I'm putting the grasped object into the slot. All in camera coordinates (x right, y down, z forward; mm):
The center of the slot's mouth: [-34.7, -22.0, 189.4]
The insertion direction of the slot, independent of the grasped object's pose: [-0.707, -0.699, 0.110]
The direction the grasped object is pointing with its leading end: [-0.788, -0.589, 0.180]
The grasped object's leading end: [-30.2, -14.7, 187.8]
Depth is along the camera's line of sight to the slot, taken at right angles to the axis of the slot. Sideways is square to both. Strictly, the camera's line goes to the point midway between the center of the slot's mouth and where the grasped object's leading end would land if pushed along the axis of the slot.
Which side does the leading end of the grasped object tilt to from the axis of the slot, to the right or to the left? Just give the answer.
left
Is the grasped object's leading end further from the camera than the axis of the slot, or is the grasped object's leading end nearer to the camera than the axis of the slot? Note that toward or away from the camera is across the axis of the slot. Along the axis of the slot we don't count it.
nearer
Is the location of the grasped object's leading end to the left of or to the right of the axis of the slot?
left
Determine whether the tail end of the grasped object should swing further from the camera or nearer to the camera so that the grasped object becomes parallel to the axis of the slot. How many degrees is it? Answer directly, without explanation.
further, 5°
